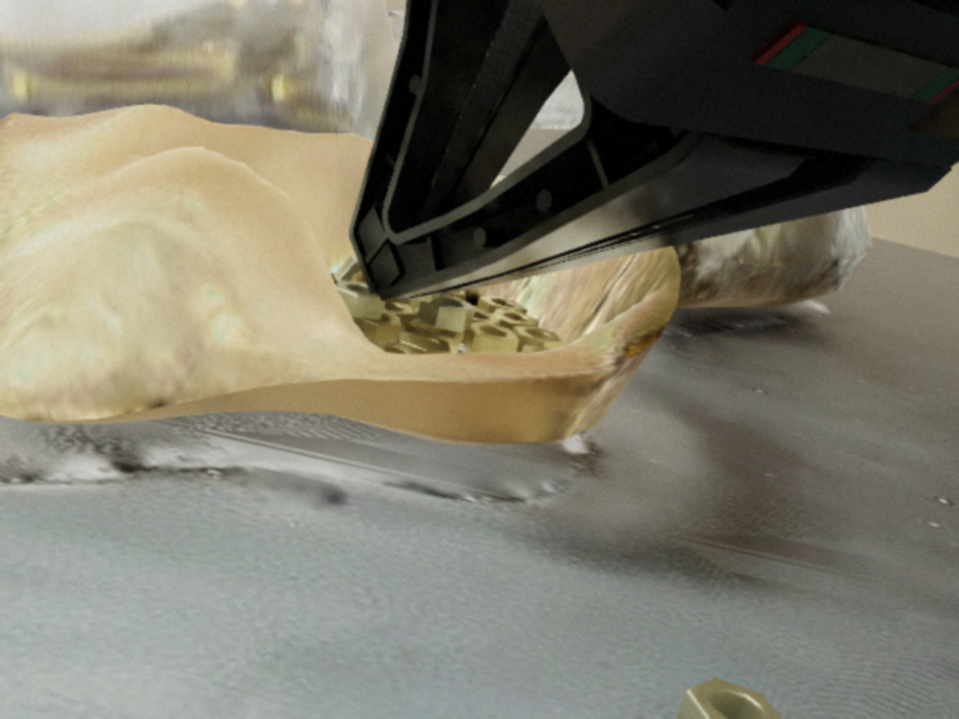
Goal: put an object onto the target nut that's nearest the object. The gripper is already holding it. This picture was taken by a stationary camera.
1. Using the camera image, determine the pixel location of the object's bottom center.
(412, 292)
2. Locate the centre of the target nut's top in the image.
(425, 340)
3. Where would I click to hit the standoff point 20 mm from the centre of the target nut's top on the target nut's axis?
(455, 214)
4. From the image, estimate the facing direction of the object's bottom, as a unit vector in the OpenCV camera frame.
[-0.25, 0.91, 0.33]
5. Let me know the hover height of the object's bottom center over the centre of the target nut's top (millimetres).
5 mm
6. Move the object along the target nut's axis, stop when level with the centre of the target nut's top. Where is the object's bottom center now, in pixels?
(406, 320)
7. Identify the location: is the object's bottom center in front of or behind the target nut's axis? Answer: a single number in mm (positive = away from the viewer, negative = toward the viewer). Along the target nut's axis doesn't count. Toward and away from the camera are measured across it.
+9
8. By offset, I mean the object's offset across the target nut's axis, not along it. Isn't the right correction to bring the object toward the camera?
Yes
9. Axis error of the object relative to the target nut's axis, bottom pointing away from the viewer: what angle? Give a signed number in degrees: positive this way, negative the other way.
+3
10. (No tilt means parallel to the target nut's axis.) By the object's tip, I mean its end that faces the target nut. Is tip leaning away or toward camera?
away
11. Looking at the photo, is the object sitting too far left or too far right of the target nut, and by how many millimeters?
Too far left, 4 mm
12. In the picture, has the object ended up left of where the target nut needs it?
Yes
